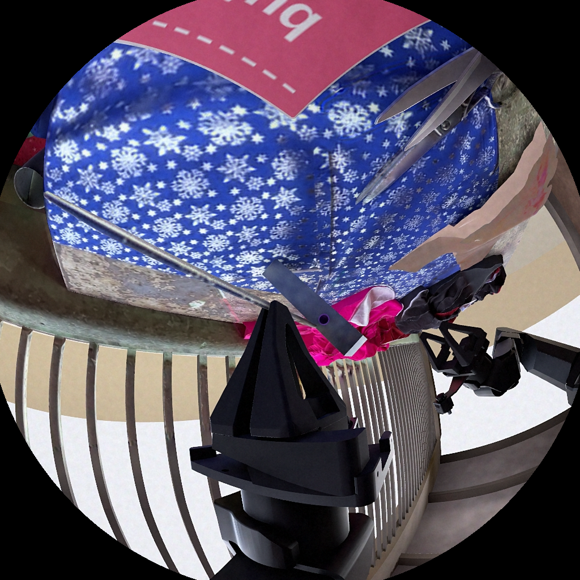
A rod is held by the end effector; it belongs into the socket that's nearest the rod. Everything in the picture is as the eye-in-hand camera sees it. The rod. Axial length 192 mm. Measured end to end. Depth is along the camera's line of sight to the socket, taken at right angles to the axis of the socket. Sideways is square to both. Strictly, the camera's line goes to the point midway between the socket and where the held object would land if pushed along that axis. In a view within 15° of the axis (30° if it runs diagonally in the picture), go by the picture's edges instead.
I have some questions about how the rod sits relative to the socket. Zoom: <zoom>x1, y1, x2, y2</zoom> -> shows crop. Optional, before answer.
<zoom>270, 280, 370, 380</zoom>
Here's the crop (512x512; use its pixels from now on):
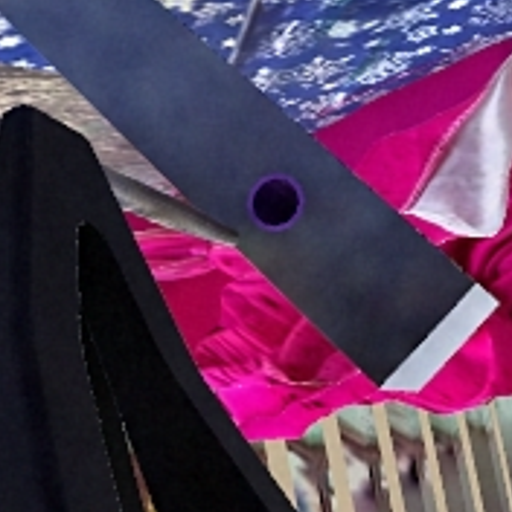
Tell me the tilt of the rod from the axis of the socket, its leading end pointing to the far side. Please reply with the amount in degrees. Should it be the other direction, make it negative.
-6
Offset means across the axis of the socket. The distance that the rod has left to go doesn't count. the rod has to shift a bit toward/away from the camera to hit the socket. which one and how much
toward, 3 mm
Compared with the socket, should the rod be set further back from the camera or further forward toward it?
Further forward
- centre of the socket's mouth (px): [275, 202]
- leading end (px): [234, 239]
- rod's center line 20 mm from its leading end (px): [178, 215]
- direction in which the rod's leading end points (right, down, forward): [0.53, 0.33, 0.78]
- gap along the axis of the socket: 0 mm
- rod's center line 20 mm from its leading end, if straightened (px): [191, 219]
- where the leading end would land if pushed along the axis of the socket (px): [235, 239]
